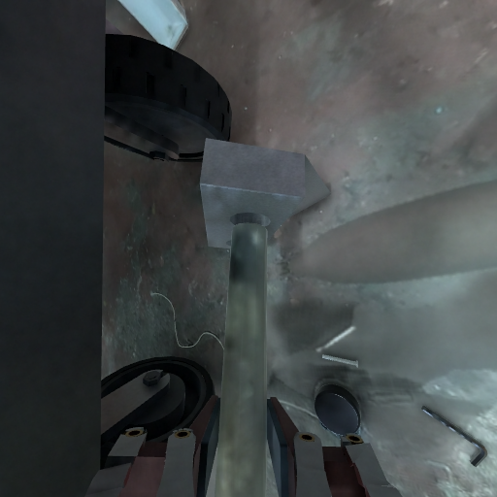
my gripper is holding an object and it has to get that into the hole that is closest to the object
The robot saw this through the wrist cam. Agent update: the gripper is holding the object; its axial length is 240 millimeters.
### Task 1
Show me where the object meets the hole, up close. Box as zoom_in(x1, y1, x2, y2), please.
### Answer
zoom_in(180, 160, 390, 370)
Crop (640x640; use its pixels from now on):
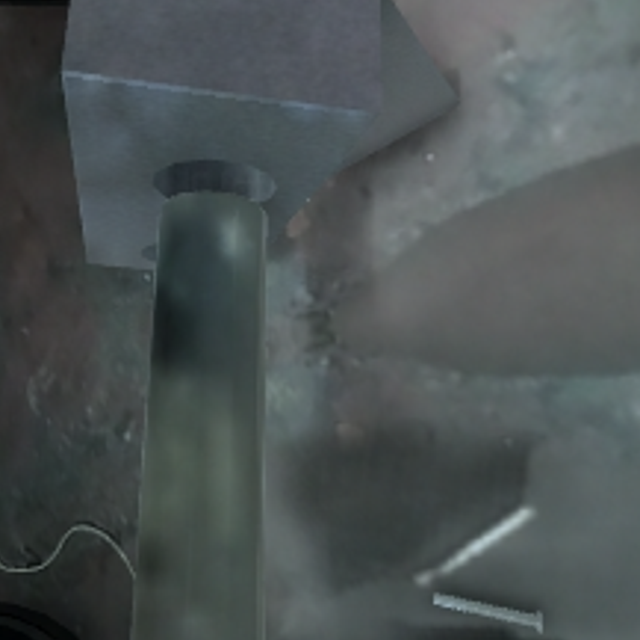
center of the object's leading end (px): (212, 208)
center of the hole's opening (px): (214, 186)
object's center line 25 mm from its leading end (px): (207, 303)
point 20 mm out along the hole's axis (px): (209, 263)
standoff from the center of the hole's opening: 3.5 mm
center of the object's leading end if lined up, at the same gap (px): (213, 199)
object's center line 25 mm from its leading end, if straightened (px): (207, 303)
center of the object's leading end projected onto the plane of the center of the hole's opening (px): (213, 196)
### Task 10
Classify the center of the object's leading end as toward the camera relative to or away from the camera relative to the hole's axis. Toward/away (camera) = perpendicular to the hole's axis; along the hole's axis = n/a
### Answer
away
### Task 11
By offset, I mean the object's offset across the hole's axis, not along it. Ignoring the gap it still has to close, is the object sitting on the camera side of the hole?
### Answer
No
